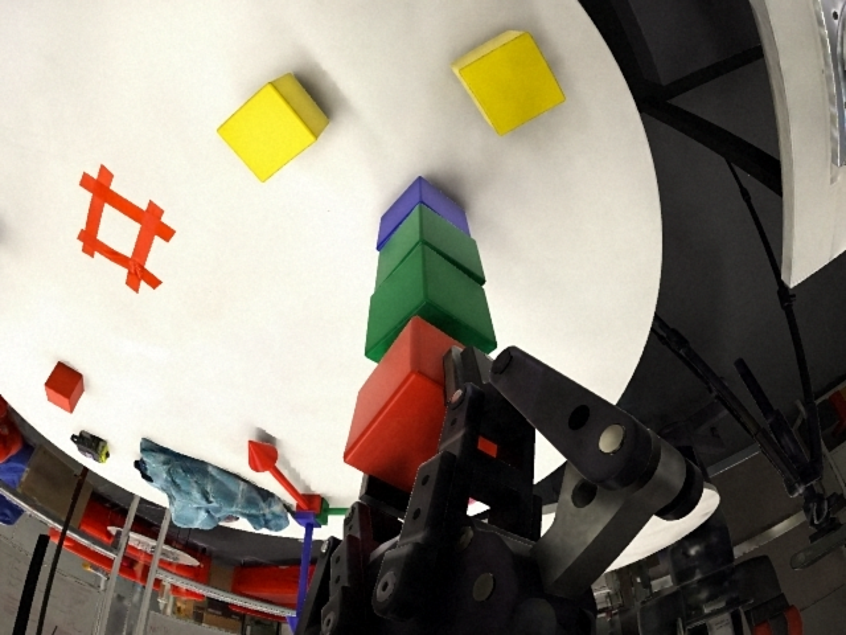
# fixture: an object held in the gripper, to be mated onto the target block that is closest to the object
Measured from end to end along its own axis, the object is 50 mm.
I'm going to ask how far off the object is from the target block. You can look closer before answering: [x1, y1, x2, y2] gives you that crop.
[250, 210, 590, 550]
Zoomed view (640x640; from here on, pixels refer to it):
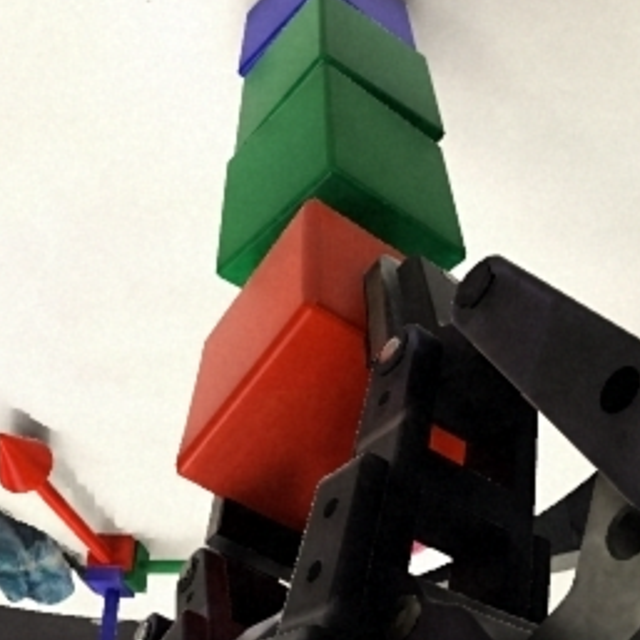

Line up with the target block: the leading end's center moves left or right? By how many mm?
2.0 mm right

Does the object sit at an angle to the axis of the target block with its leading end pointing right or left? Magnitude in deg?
0°

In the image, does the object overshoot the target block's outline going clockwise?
No.

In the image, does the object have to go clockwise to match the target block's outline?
Yes.

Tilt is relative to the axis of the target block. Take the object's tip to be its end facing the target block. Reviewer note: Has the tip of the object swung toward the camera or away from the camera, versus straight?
The tip has swung 20° away from the camera.

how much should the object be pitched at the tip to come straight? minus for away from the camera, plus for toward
+20°

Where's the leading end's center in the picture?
(336, 322)

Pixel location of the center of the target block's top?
(341, 268)

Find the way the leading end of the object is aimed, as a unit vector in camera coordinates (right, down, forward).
[-0.01, -0.37, 0.93]

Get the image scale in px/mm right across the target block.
3.7

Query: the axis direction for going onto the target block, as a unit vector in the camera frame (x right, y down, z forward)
[-0.03, -0.66, 0.75]

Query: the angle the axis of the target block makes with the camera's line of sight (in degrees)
46

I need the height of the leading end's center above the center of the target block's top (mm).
18.7

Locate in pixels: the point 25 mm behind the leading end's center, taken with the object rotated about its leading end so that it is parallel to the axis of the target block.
(340, 406)

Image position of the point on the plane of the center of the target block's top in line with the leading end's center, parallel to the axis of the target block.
(333, 268)

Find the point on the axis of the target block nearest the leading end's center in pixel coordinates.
(344, 322)
